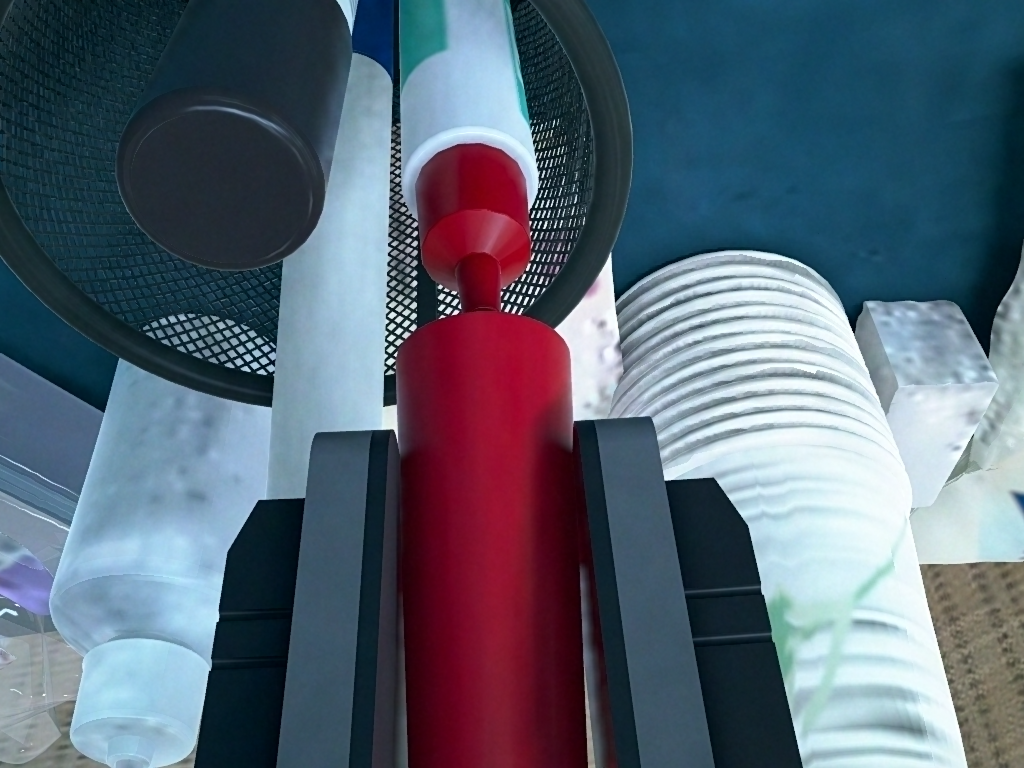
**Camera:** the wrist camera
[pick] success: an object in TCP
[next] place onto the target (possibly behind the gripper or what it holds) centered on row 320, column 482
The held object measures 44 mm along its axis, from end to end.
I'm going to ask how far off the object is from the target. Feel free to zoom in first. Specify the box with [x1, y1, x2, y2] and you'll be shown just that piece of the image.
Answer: [280, 210, 760, 690]
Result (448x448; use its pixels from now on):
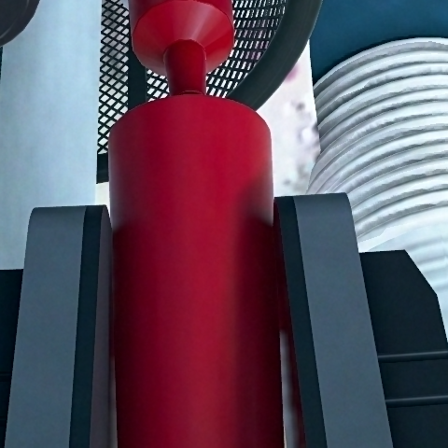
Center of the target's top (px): (188, 103)
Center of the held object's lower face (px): (189, 140)
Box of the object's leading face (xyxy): [108, 93, 271, 181]
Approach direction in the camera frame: [-0.04, -0.73, 0.69]
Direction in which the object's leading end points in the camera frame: [-0.04, -0.85, 0.52]
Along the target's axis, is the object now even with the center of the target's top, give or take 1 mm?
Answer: No
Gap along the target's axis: 5.7 mm
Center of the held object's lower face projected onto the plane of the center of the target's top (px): (188, 104)
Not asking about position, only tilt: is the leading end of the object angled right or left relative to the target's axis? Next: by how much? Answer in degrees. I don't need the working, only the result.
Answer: 0°
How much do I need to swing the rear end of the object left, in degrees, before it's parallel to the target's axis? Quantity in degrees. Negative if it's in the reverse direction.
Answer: 0
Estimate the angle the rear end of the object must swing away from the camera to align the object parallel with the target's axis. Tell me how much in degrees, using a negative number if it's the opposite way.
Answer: -12
